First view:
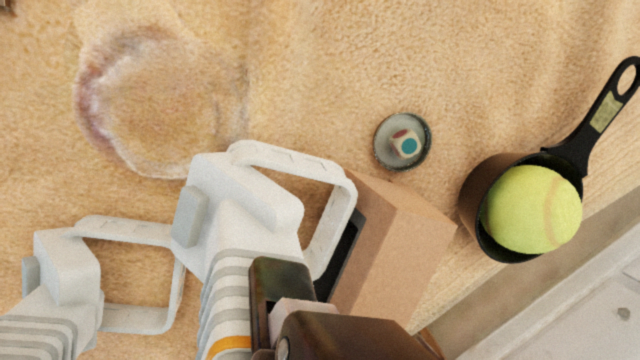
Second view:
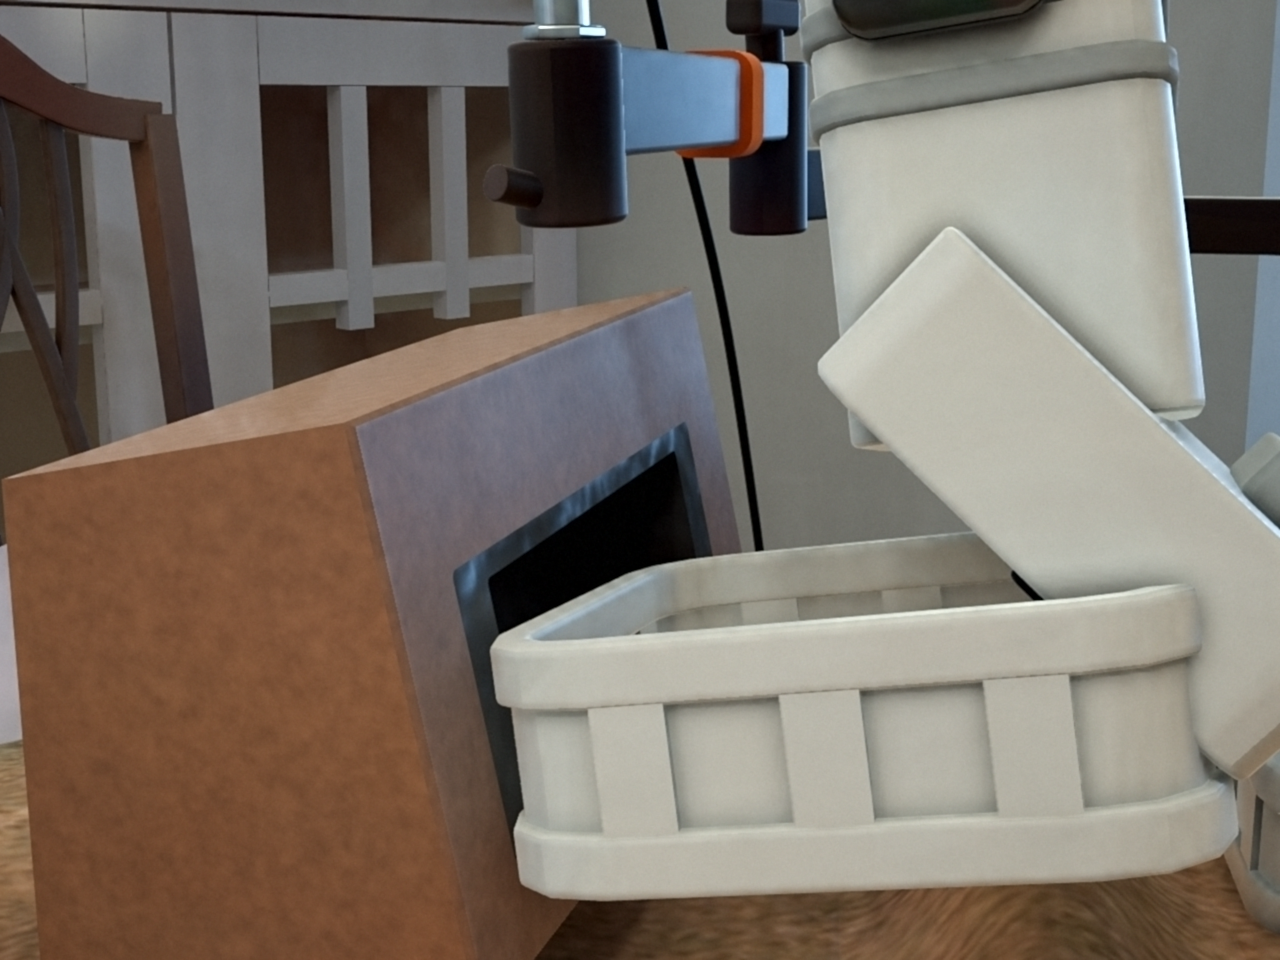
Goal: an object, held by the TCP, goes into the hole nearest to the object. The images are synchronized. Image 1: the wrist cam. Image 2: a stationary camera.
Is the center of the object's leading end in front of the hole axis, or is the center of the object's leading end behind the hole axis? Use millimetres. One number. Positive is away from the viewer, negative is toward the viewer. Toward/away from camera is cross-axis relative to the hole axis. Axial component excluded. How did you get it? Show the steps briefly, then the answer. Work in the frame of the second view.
The second view: leading end at (579, 706), hole at (615, 604)
The first view: leading end at (333, 226), hole at (325, 271)
Let g be the gap along the axis, d the offset away from the second view's camera, and s the offset downward in the second view
s ≈ 12.8 mm
In the second view it looks -5.9 mm out along the axis: 0.93 g + 0.36 d - 0.01 s = -5.9
In the first view it looks -28.2 mm across the axis (down is positive): 0.7 d - 0.72 s = -28.2
Solving: g = 4.3 mm, d = -27.1 mm
So: -27.1
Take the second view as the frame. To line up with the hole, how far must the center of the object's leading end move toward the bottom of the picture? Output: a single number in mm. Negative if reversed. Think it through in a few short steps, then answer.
Leading end at (579, 706), hole at (615, 604)
Gap along the axis ≈ 4.2 mm
Pushed straight in, it lands at (548, 709)
Its miss has a component of 96.6 px toward the bottom of the picture
Scale that way ≈ 7.52 px/mm
Offset = 96.6 / 7.52 = 12.8 mm
So: -12.8
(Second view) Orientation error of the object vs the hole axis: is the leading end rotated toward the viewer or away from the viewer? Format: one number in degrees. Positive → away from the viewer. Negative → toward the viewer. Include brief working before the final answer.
Leading end at (579, 706)
50 mm back along its center line: (982, 677)
If it were straight, that would be at (978, 667)
The difference has a component of 4.4 px away from the viewer
At about 1.47 px/mm, that's 4.4 / 1.47 = 3.0 mm
Its rear end leans asin(3.0 / 50) = 3° that way, so its leading end points toward the viewer
So: -3
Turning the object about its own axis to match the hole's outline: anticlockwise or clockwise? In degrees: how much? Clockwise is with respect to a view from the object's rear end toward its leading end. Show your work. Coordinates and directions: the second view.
Across its leading end, its midline runs from (566, 600) to (593, 811)
Matched to the hole, that would run from (562, 603) to (596, 807)
So it's rolled about 7° clockwise
So: anticlockwise, 7°
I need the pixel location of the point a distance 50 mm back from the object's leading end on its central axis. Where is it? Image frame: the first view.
(258, 212)
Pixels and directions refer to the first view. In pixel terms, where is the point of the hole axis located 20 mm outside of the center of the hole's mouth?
(297, 267)
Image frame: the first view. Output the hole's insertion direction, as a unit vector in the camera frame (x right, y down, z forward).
[0.87, 0.25, 0.43]
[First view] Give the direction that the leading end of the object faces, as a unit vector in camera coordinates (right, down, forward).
[0.90, 0.22, 0.38]
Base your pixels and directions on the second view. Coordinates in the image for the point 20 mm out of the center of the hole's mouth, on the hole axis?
(750, 588)
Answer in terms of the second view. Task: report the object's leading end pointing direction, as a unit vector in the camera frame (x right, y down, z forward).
[-0.95, 0.11, 0.28]
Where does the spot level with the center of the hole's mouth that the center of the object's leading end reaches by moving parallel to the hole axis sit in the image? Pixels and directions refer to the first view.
(339, 227)
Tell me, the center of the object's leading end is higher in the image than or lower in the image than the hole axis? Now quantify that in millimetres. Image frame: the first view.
higher, 28.9 mm
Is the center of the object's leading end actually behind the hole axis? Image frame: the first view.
no
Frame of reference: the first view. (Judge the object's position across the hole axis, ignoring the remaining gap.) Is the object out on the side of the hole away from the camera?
No
